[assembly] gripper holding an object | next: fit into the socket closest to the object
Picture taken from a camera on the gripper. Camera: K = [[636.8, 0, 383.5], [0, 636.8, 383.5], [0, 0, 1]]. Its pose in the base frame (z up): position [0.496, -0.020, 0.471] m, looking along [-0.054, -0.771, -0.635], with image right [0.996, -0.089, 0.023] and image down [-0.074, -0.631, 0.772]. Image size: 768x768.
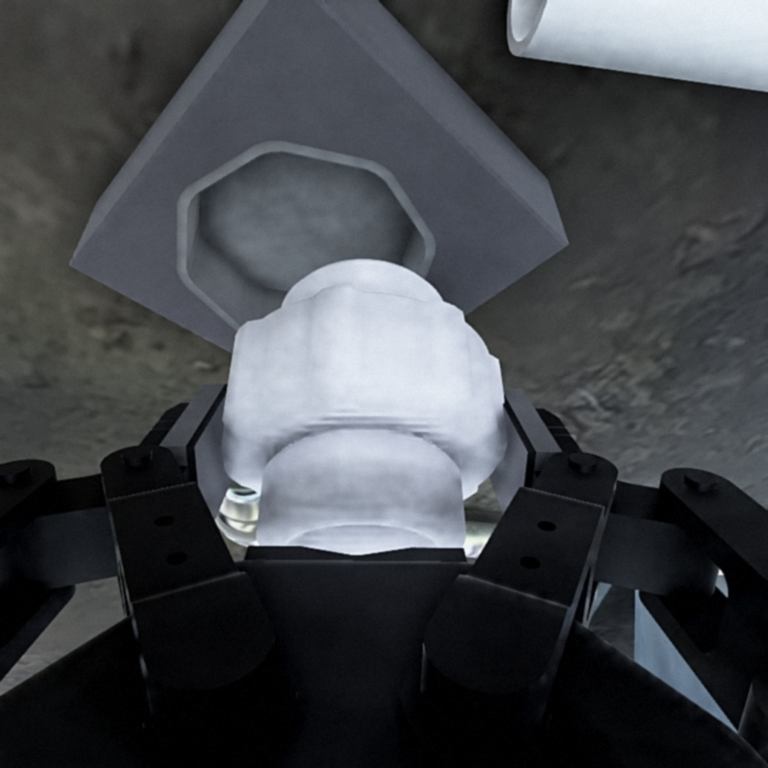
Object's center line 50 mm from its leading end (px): (362, 487)

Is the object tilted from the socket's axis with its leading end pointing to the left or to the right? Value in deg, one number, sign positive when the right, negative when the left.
0

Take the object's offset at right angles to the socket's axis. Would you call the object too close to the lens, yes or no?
Yes

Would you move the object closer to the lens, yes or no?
No

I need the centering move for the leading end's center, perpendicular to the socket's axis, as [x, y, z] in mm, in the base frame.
[-16.8, 0.2, 0.0]

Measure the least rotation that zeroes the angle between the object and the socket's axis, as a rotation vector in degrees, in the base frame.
[-5, 1, 0]

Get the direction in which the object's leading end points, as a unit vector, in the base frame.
[0.02, 0.08, -1.00]

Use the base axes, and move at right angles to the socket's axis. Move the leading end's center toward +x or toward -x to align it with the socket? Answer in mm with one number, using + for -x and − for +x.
17
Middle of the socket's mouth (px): (305, 261)
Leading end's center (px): (363, 313)
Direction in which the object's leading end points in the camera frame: [-0.01, -0.82, 0.57]
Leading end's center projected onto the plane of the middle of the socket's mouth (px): (363, 257)

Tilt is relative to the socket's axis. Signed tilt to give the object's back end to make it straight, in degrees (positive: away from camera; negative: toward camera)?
-5°

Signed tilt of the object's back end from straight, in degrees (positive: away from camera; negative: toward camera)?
+5°
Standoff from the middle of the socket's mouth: 23 mm
